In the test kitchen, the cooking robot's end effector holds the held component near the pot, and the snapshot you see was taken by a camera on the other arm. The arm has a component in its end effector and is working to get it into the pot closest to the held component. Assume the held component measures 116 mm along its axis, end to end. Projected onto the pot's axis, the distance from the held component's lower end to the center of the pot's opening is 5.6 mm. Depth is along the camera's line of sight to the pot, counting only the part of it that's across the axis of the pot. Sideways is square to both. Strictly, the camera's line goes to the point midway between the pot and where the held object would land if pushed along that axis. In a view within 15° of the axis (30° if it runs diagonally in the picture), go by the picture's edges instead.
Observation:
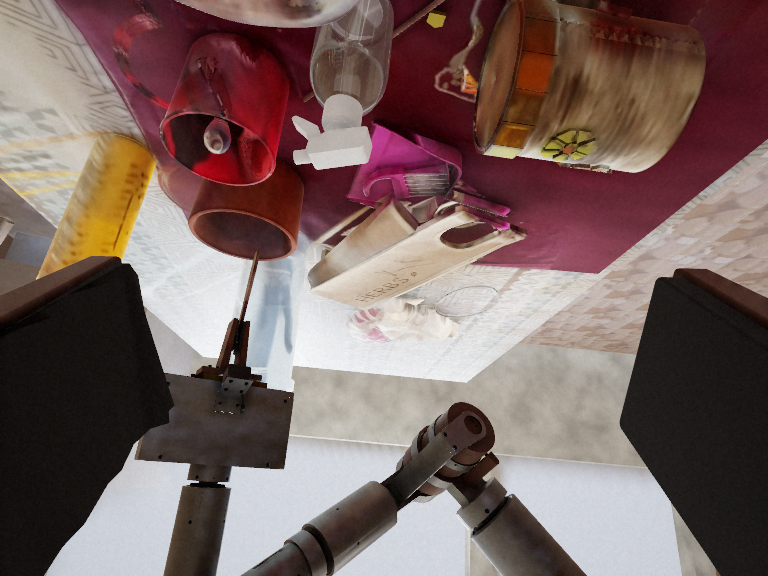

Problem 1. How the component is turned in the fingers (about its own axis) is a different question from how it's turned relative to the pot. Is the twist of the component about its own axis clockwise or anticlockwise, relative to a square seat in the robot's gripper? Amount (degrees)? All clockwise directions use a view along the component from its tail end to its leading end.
Hard to tell from this view: probably between 17 deg clockwise and 25 deg anticlockwise. I'd look again from closer, or from another side.
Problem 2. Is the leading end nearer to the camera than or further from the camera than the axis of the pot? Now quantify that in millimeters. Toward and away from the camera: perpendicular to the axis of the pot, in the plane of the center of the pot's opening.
Hard to tell from this view: somewhere between 10.0 mm further and 22.0 mm further. I'd look again from closer, or from another side.
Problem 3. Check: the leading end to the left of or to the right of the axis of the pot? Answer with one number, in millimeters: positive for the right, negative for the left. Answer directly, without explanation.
19.6
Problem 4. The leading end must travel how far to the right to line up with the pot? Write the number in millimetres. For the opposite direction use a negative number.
-19.6
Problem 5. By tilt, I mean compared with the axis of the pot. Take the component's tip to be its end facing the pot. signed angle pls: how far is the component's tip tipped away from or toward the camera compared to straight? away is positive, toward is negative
-3°
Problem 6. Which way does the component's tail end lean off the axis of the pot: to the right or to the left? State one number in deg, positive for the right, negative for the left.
-1
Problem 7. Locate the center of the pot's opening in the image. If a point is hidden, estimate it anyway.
[243, 237]
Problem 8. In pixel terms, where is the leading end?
[257, 251]
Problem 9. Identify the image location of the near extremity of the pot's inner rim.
[248, 214]
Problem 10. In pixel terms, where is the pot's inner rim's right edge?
[291, 248]
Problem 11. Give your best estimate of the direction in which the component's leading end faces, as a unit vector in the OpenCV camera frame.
[0.12, -0.93, 0.35]
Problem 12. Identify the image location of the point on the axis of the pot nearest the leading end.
[242, 241]
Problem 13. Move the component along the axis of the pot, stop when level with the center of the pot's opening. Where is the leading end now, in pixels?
[258, 247]
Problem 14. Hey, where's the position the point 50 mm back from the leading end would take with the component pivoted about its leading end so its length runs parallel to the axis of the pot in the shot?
[249, 288]
